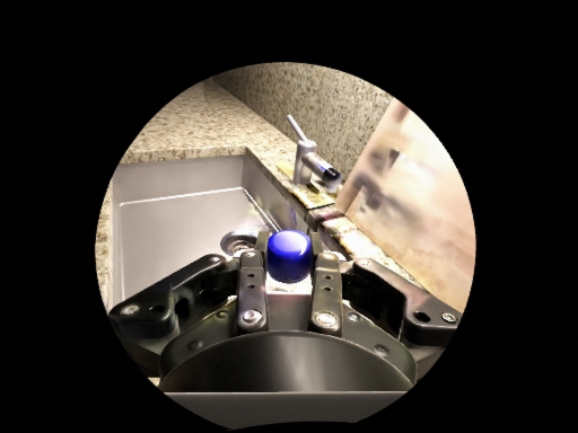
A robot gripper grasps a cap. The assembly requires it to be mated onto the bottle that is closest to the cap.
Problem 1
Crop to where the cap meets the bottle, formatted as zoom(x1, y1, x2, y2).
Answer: zoom(230, 220, 350, 340)
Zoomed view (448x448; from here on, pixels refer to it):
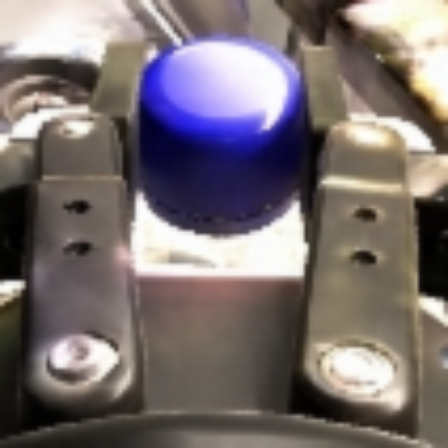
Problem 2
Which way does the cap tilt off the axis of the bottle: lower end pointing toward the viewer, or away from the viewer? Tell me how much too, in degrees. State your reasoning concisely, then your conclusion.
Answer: Lower end at (220, 176)
20 mm back along its center line: (219, 94)
If it were straight, that would be at (234, 96)
The difference has a component of 0.1 px away from the viewer
At about 3.68 px/mm, that's 0.1 / 3.68 = 0.0 mm
Its rear end leans asin(0.0 / 20) = 0° that way
Answer: 0 deg
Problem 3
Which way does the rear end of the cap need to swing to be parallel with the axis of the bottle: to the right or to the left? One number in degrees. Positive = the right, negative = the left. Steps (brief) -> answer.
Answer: Lower end at (220, 176)
20 mm back along its center line: (219, 94)
If it were straight, that would be at (234, 96)
The difference has a component of 15.0 px to the left
At about 5.69 px/mm, that's 15.0 / 5.69 = 2.6 mm
Its rear end leans asin(2.6 / 20) = 7° that way, so its lower end points to the right
Answer: 7
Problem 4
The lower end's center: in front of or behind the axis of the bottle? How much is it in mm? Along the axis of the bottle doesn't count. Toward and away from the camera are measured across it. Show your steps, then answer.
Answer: Lower end at (220, 176), bottle at (202, 201)
Gap along the axis ≈ 11.5 mm
Pushed straight on, it lands at (213, 218)
Its miss has a component of 14.9 px toward the viewer
Scale that way ≈ 3.8 px/mm
Offset = 14.9 / 3.8 = 3.9 mm
Answer: In front, 3.9 mm
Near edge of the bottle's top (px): (194, 250)
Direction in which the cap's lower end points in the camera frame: [0.01, 0.83, 0.56]
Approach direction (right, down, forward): [-0.12, 0.81, 0.57]
